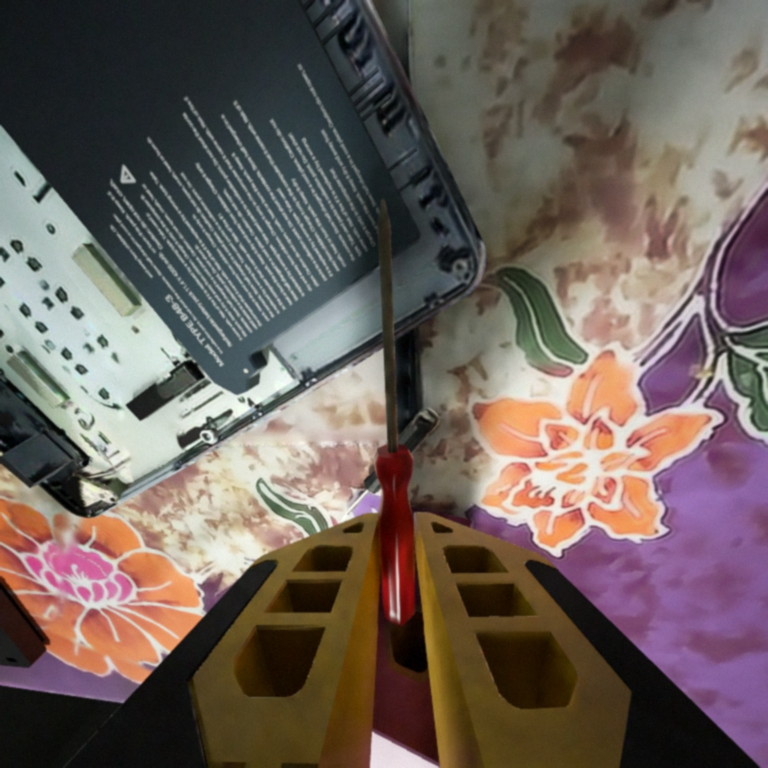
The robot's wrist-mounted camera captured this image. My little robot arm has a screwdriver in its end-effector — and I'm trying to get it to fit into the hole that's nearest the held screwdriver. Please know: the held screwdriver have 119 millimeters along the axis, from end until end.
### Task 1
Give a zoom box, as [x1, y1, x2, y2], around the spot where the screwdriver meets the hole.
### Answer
[320, 470, 550, 700]
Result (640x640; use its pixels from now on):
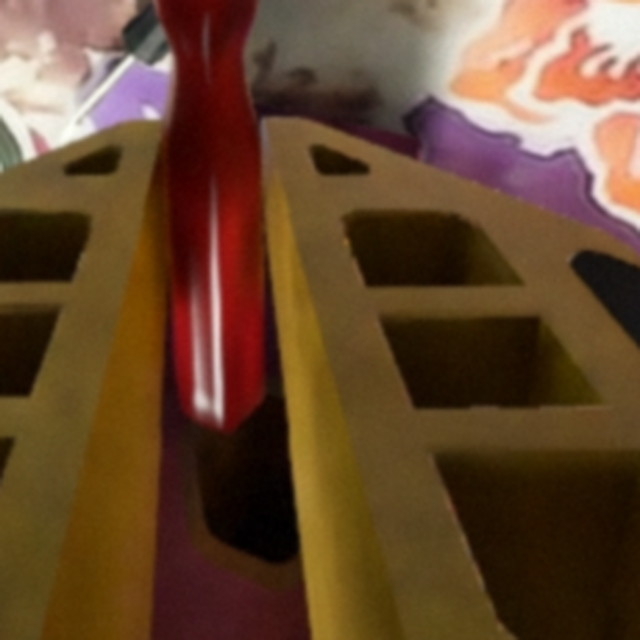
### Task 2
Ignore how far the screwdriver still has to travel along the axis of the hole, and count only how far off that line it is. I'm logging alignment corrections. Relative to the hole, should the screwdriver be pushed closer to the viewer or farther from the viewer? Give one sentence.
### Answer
It should be pushed closer to the viewer.
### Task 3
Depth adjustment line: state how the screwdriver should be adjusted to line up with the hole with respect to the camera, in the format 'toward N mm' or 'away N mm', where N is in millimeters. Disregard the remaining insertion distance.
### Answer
toward 3 mm
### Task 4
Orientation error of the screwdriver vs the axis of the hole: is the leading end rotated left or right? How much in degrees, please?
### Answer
left, 1°
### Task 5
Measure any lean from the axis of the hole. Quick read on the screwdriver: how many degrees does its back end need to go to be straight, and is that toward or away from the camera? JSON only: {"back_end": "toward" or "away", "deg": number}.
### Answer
{"back_end": "toward", "deg": 6}
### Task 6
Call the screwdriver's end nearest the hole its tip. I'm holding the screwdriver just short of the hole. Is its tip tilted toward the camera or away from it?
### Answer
Toward the camera.
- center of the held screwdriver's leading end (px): (220, 399)
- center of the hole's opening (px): (263, 468)
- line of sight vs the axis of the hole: 28°
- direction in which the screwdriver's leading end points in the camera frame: [0.04, 0.97, 0.24]
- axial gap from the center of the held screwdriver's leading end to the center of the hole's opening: 7 mm
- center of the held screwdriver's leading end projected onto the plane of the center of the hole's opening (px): (223, 438)
